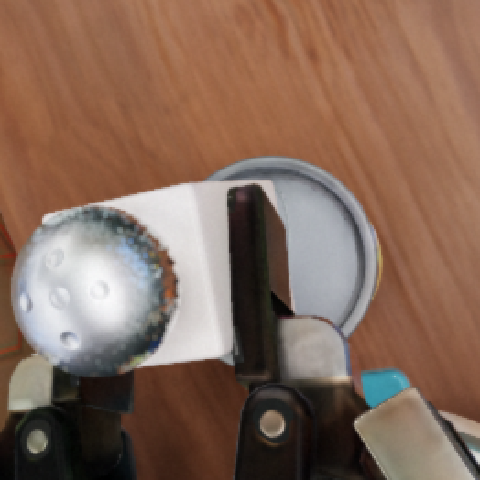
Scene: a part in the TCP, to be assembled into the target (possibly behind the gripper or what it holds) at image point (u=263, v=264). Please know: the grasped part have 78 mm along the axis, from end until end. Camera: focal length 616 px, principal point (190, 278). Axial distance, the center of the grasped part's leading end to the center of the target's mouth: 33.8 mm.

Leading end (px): (218, 261)
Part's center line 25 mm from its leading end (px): (186, 269)
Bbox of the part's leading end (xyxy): [143, 178, 298, 337]
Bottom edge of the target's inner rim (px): (263, 362)
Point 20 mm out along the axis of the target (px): (246, 265)
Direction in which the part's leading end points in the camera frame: [0.32, -0.09, 0.94]
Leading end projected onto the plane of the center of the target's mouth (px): (251, 260)
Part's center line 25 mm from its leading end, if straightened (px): (183, 262)
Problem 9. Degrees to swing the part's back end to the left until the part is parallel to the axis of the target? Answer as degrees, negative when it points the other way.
+1
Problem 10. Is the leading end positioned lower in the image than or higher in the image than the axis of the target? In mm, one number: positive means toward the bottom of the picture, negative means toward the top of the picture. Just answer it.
-1.2
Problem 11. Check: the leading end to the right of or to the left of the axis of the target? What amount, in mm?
3.8 mm left
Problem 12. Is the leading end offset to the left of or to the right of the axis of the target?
Left
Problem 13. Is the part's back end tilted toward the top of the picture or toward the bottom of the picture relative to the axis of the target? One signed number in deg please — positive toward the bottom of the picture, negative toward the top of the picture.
+3
